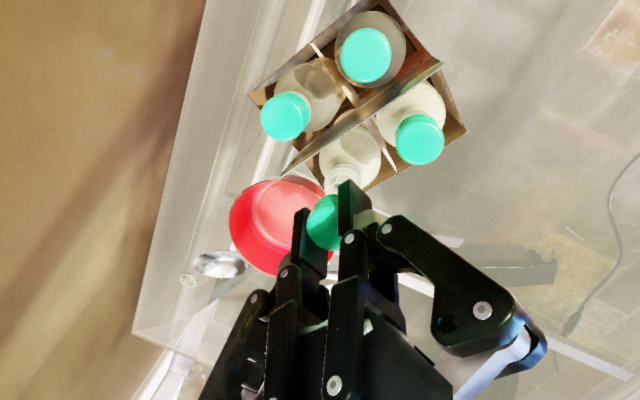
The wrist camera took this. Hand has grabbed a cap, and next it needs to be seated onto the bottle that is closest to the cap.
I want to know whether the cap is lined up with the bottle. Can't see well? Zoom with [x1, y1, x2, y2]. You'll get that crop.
[290, 160, 390, 260]
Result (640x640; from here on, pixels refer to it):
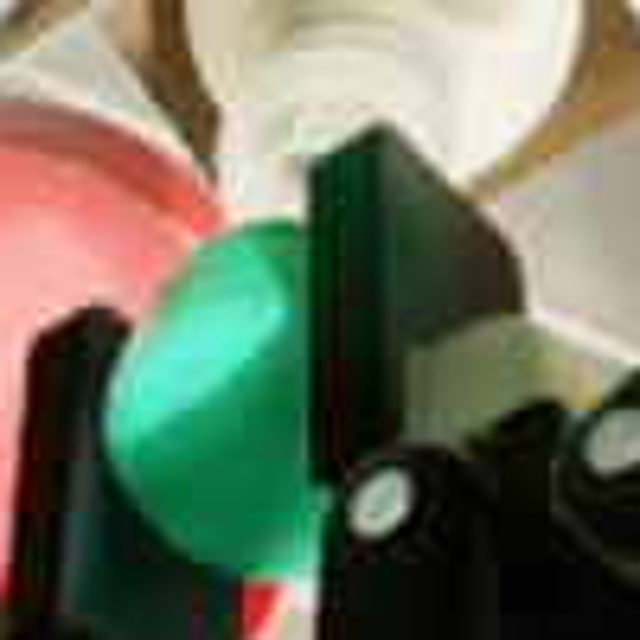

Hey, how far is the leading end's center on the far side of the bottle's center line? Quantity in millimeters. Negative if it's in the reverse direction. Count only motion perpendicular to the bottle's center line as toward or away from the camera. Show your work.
Leading end at (296, 350), bottle at (322, 233)
Gap along the axis ≈ 24.5 mm
Pushed straight on, it lands at (326, 232)
Its miss has a component of 2.2 px toward the camera
Scale that way ≈ 9.53 px/mm
Offset = 2.2 / 9.53 = 0.2 mm
=> -0.2

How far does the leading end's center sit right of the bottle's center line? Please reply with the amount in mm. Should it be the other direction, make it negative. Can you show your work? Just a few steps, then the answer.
Leading end at (296, 350), bottle at (322, 233)
Gap along the axis ≈ 24.5 mm
Pushed straight on, it lands at (326, 232)
Its miss has a component of 3.6 px right
Scale that way ≈ 10.53 px/mm
Offset = 3.6 / 10.53 = 0.3 mm
=> 0.3

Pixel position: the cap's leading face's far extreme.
(265, 474)

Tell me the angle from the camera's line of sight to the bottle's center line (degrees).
25 degrees

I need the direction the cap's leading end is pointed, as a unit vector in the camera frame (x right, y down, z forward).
[0.23, -0.42, 0.88]

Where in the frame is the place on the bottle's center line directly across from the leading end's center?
(292, 351)

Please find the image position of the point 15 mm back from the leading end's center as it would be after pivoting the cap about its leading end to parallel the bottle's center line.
(274, 437)
